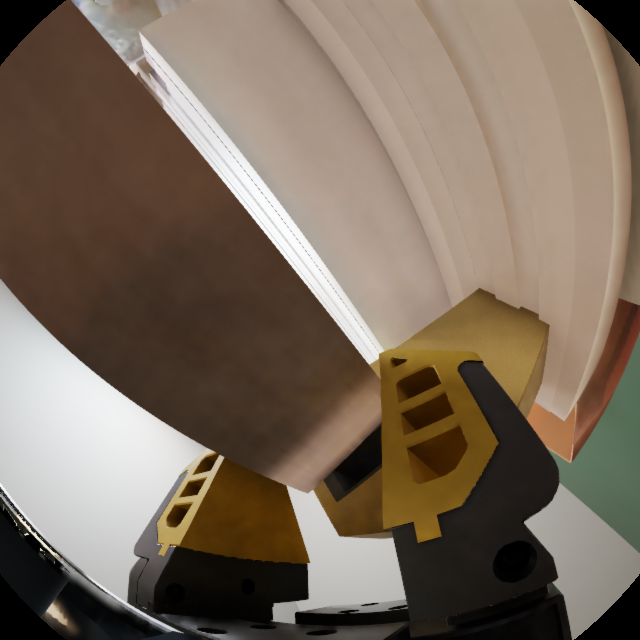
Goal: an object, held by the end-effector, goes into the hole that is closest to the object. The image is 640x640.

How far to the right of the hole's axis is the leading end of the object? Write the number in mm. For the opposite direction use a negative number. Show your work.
Leading end at [344, 441], hole at [383, 442]
Gap along the axis ≈ 13.0 mm
Pushed straight in, it lands at [359, 450]
Its miss has a component of 25.6 px to the left
Scale that way ≈ 2.26 px/mm
Offset = 25.6 / 2.26 = 11.3 mm
So: -11.3

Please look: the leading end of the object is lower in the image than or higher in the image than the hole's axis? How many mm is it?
Lower, 1.1 mm

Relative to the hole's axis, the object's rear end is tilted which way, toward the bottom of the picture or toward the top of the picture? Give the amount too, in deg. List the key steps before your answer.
Leading end at [344, 441]
50 mm back along its center line: [257, 373]
If it were straight, that would be at [258, 376]
The difference has a component of 3.9 px toward the top of the picture
At about 2.95 px/mm, that's 3.9 / 2.95 = 1.3 mm
Its rear end leans asin(1.3 / 50) = 1° that way, so its leading end points toward the bottom of the picture
So: Up, 1°

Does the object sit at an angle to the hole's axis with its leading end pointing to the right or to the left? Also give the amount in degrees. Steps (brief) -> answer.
Leading end at [344, 441]
50 mm back along its center line: [257, 373]
If it were straight, that would be at [258, 376]
The difference has a component of 2.1 px to the left
At about 2.91 px/mm, that's 2.1 / 2.91 = 0.7 mm
Its rear end leans asin(0.7 / 50) = 1° that way, so its leading end points to the right
So: Right, 1°

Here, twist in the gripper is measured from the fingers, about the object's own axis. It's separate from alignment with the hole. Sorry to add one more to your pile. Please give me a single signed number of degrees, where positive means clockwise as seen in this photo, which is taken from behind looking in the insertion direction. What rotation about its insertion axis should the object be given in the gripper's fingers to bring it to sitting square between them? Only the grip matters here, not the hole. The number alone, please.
30

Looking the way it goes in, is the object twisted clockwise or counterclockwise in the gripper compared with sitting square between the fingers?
It's twisted counterclockwise in the gripper.

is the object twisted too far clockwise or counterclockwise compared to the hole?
counterclockwise

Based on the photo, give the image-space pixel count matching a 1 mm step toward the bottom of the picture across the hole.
2.2

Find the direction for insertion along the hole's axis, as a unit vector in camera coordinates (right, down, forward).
[0.52, 0.64, 0.57]

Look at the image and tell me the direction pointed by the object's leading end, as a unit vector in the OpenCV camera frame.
[0.54, 0.65, 0.54]
